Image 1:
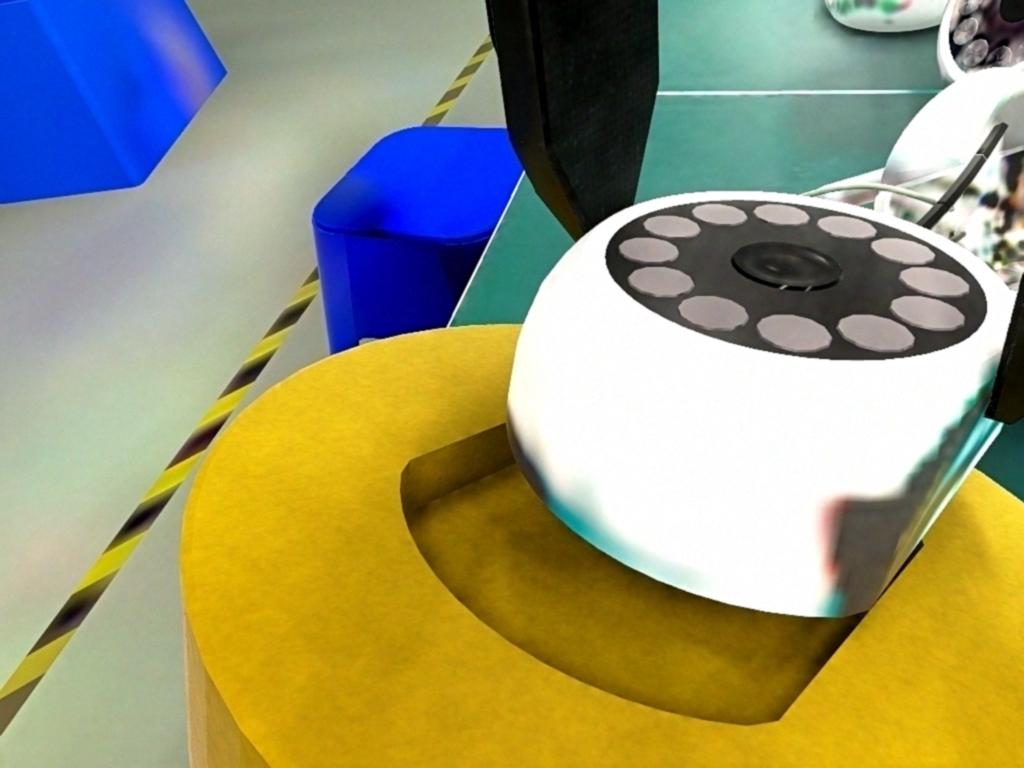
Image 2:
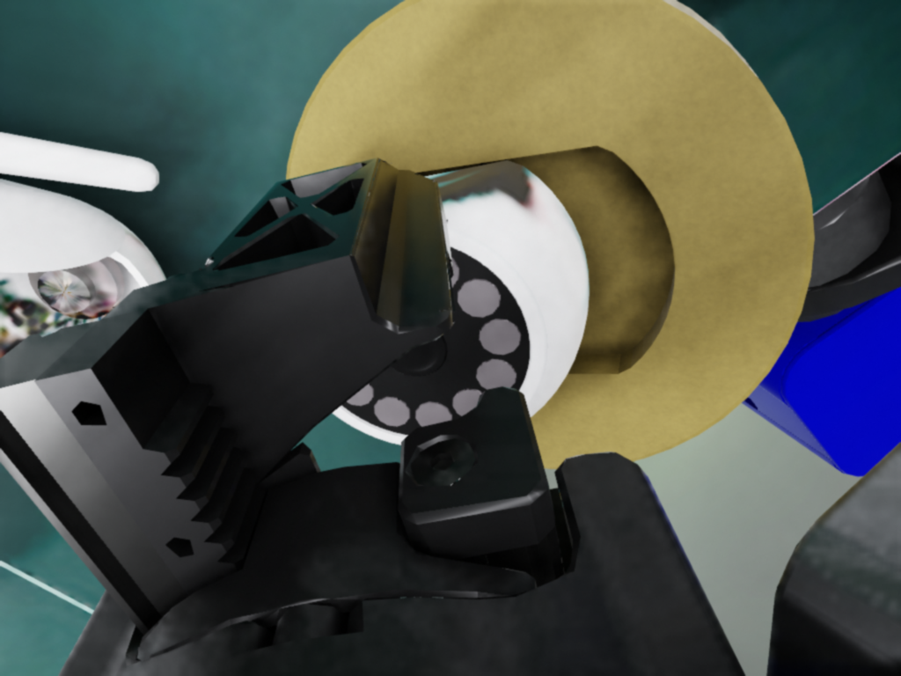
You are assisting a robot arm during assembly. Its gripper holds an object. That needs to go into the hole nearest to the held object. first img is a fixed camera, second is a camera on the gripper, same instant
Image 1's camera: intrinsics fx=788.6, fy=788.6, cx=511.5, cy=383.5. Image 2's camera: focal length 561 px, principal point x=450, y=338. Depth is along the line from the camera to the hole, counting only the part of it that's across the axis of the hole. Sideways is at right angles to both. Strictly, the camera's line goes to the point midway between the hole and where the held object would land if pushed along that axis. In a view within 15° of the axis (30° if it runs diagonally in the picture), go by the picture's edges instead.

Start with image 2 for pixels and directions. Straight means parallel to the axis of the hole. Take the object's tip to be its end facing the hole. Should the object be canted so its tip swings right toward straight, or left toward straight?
Right

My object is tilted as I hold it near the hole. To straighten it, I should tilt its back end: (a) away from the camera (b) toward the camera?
a

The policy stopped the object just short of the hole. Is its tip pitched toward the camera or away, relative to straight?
Its tip is pitched away from the camera.

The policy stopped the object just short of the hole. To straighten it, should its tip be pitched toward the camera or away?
Its tip should be pitched toward the camera.

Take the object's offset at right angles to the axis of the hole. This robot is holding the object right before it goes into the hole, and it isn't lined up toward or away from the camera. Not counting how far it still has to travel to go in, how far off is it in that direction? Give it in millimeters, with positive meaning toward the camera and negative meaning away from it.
-11.4 mm

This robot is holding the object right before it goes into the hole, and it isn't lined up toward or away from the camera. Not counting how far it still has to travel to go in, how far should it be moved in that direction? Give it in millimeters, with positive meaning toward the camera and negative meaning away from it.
+11.4 mm

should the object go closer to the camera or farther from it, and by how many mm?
closer to the camera, 11.4 mm

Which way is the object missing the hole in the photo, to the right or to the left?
It's missing it to the left.

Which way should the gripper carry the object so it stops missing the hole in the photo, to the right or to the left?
It should carry it to the right.

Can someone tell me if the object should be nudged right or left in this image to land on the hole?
It should be nudged right.
